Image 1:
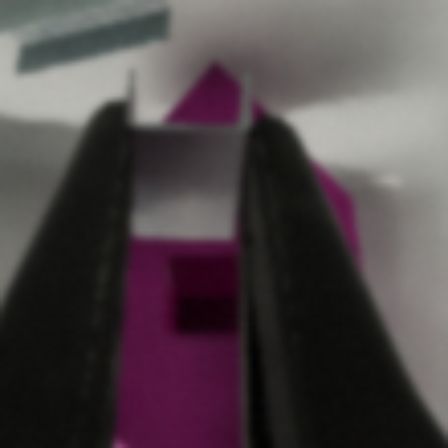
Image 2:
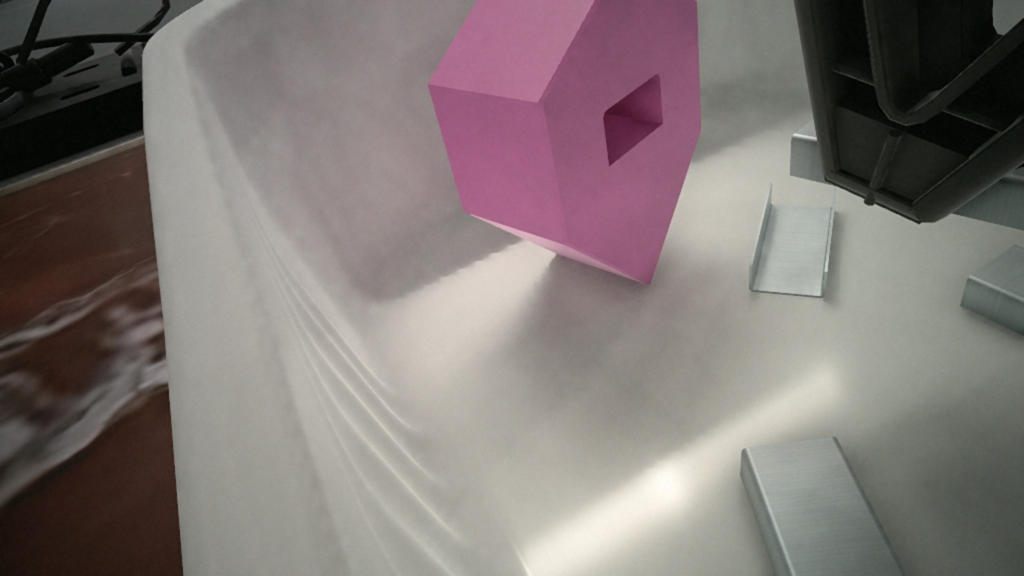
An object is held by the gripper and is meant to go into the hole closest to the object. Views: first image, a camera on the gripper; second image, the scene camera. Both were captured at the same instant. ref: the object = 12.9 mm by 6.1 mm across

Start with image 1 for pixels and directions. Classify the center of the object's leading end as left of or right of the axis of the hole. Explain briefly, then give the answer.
Leading end at (184, 210), hole at (220, 292)
Gap along the axis ≈ 28.7 mm
Pushed straight in, it lands at (200, 294)
Its miss has a component of 20.7 px left
Scale that way ≈ 6.82 px/mm
Offset = 20.7 / 6.82 = 3.0 mm
Answer: Left
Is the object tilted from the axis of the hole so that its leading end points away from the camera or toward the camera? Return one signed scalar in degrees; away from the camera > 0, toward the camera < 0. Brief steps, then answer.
If it were straight, the object would be seen about 22° from end-on
It's seen about 20° from end-on
Its tail end leans 22 - 20 = 2° toward the camera, so its leading end points away from the camera
Answer: 2
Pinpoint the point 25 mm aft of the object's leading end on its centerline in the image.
(188, 116)
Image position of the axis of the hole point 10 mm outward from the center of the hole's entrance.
(216, 266)
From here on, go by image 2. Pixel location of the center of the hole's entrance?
(634, 118)
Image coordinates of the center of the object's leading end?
(815, 136)
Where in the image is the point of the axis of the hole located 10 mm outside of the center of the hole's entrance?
(687, 127)
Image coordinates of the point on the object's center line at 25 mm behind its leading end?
(1018, 174)
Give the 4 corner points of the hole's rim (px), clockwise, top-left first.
(602, 113), (659, 71), (663, 123), (609, 166)
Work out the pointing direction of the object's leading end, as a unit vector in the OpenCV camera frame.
[-0.66, -0.33, 0.68]
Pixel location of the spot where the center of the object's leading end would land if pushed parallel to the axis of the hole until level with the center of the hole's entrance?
(644, 109)
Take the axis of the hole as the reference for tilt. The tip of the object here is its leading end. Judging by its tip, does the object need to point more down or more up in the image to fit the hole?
down
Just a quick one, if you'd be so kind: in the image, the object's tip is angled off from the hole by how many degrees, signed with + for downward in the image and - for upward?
-2°
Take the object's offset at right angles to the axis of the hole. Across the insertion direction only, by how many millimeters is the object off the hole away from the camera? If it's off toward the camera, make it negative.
+2.6 mm
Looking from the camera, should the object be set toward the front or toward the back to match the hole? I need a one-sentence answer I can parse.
It should be set toward the front.
